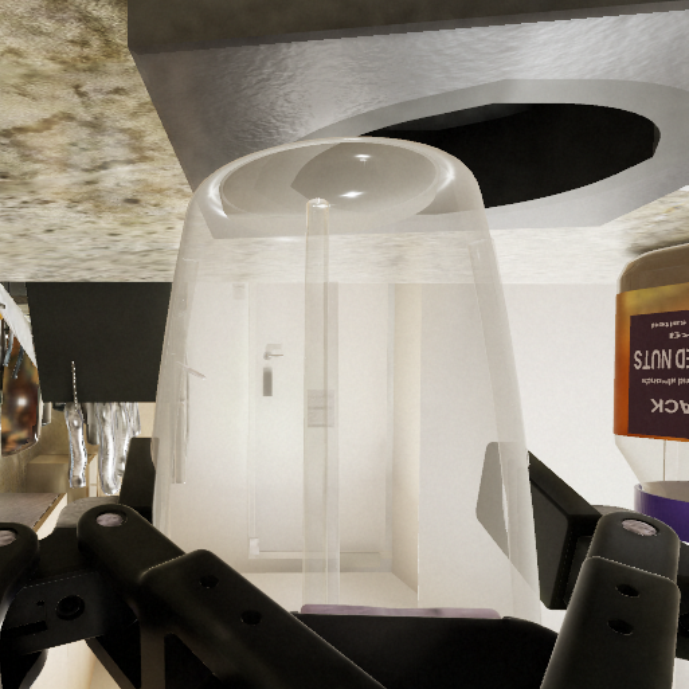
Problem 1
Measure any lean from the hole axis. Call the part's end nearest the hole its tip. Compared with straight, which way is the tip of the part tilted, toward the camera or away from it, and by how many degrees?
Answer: Away from the camera, 3.8°
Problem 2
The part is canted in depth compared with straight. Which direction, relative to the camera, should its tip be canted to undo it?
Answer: Toward the camera
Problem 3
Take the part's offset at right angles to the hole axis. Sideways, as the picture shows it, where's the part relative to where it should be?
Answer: Too far left
